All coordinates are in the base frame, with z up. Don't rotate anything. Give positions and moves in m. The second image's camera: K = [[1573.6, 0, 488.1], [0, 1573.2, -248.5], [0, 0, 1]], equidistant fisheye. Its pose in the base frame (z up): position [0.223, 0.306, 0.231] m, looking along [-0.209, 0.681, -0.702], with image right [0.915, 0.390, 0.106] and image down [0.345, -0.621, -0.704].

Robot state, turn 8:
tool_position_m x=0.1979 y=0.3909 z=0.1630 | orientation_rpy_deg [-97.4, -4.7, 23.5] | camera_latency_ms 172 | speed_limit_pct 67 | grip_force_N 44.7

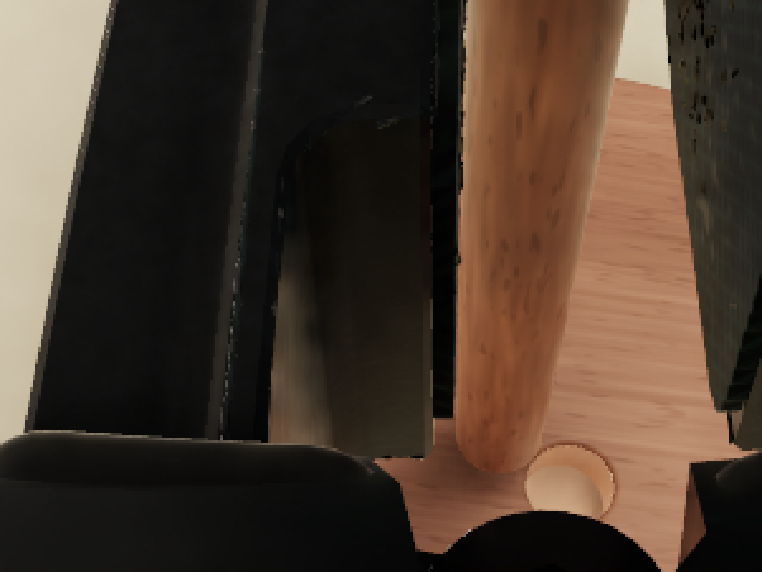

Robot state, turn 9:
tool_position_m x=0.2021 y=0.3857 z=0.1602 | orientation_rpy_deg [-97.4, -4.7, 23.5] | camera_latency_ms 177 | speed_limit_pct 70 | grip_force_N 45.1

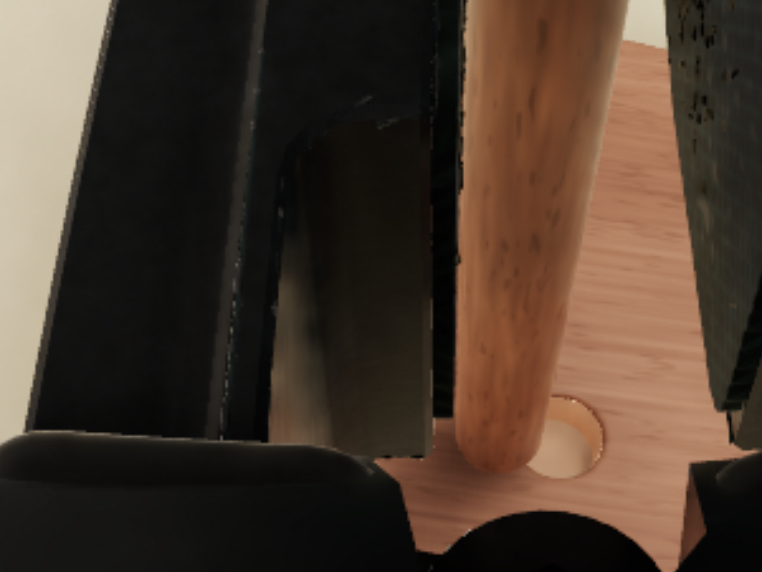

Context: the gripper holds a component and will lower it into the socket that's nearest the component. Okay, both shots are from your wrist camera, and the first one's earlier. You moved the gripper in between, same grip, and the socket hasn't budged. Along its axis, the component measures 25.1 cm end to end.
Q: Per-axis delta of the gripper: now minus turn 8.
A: x=0.0042 y=-0.0052 z=-0.0028

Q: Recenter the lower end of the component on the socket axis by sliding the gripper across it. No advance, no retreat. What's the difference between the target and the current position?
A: x=0.0079 y=0.0046 z=0.0000
